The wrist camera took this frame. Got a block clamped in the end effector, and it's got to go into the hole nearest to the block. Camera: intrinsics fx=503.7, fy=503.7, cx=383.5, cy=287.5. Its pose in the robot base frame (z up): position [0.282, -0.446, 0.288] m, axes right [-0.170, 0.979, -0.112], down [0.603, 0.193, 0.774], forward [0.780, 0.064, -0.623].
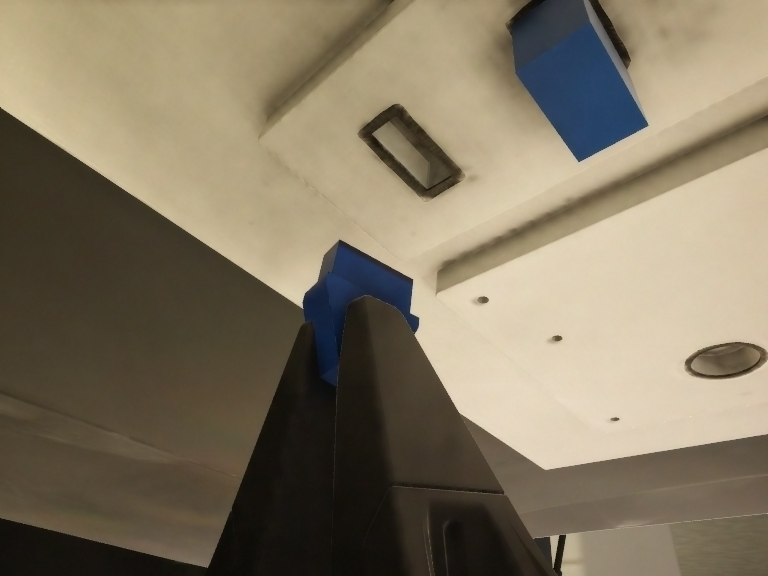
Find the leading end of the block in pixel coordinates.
x=369, y=267

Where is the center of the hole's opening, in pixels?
x=412, y=156

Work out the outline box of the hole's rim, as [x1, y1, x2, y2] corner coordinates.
[369, 115, 453, 191]

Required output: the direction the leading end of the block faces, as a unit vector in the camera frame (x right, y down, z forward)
[0.11, -0.79, 0.61]

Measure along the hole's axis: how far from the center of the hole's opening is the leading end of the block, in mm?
23.3 mm

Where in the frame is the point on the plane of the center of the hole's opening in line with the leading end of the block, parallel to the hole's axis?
x=382, y=194

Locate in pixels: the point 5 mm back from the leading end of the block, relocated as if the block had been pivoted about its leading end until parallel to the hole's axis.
x=366, y=286

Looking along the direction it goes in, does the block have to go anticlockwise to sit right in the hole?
No

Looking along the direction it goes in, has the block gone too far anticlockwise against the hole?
Yes

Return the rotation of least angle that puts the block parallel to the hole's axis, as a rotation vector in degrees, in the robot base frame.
[0, -1, 0]

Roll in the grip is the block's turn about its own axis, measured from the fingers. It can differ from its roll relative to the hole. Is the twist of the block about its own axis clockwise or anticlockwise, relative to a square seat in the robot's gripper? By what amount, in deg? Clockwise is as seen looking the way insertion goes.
13° anticlockwise

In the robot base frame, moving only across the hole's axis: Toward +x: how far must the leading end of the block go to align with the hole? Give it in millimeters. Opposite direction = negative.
-12.4

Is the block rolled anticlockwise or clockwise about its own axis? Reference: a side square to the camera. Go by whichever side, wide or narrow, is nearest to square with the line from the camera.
Clockwise

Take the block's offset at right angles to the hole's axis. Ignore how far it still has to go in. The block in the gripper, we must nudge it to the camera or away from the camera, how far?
To the camera, 12.0 mm.

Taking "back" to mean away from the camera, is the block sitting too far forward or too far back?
too far back

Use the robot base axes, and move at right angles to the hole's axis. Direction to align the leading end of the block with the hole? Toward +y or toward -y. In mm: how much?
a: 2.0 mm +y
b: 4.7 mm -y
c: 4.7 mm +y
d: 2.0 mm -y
c

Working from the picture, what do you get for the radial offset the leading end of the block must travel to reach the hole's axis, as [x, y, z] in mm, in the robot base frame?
[-12.4, 4.7, 0.0]
